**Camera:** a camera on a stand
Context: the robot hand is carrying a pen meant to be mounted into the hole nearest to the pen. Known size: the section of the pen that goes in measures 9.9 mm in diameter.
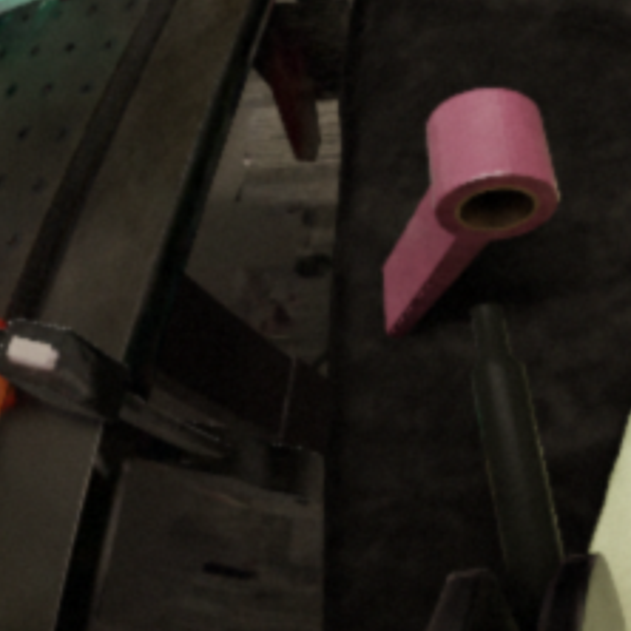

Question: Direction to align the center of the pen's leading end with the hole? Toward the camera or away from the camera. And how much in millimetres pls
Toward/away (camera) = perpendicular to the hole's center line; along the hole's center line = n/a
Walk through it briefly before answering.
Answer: Leading end at (485, 307), hole at (497, 209)
Gap along the axis ≈ 17.8 mm
Pushed straight in, it lands at (475, 230)
Its miss has a component of 18.1 px away from the camera
Scale that way ≈ 2.49 px/mm
Offset = 18.1 / 2.49 = 7.3 mm
=> 7.3 mm toward
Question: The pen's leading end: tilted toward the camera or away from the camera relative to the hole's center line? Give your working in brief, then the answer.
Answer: If it were straight, the pen would be seen about 66° from end-on
It's seen about 78° from end-on
Its back end leans 78 - 66 = 12° away from the camera, so its leading end points toward the camera
=> toward
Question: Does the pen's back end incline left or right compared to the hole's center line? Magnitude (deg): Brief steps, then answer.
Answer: Leading end at (485, 307)
50 mm back along its center line: (533, 555)
If it were straight, that would be at (523, 559)
The difference has a component of 9.3 px right
At about 6.04 px/mm, that's 9.3 / 6.04 = 1.5 mm
Its back end leans asin(1.5 / 50) = 2° that way, so its leading end points left
=> 2° right
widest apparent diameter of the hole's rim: 76 px
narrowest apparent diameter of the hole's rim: 39 px
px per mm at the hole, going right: 5.1
